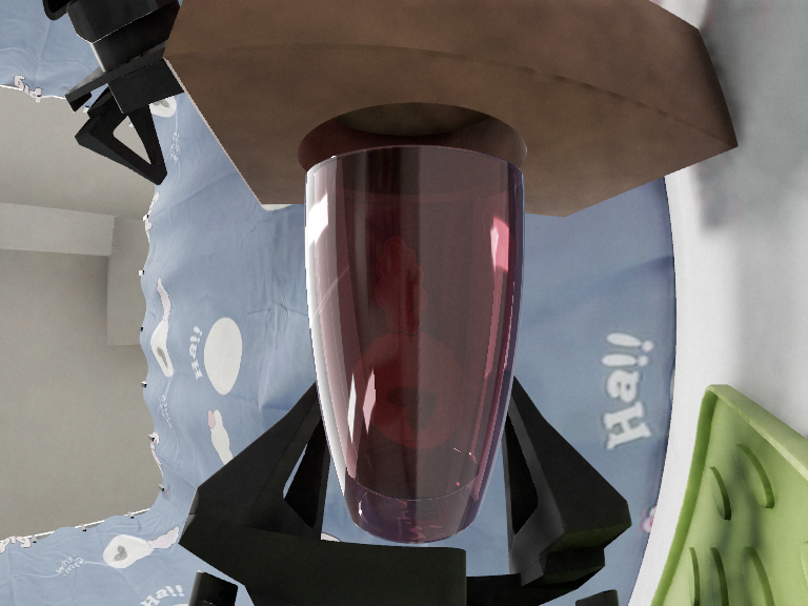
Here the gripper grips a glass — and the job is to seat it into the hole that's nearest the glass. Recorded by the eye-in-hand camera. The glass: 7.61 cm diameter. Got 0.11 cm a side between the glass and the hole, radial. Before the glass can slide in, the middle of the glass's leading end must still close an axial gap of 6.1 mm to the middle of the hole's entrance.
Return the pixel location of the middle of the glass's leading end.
[414, 181]

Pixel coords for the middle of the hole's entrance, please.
[412, 161]

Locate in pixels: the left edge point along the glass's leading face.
[309, 184]

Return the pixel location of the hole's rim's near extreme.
[410, 102]

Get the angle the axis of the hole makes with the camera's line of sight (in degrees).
67°

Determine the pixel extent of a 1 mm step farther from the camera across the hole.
1.1

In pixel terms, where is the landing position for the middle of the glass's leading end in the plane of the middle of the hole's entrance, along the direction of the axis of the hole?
[414, 166]

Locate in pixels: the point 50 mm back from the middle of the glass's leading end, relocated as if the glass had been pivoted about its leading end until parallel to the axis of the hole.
[416, 324]

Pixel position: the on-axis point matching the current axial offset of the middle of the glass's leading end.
[412, 177]

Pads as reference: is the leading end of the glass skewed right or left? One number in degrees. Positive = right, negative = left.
0

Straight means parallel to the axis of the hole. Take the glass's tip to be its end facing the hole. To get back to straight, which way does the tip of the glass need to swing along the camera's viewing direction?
Away from the camera

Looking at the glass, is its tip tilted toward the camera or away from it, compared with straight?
toward

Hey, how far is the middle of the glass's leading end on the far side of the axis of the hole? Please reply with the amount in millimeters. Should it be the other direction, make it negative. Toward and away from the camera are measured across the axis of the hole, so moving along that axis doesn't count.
4.7
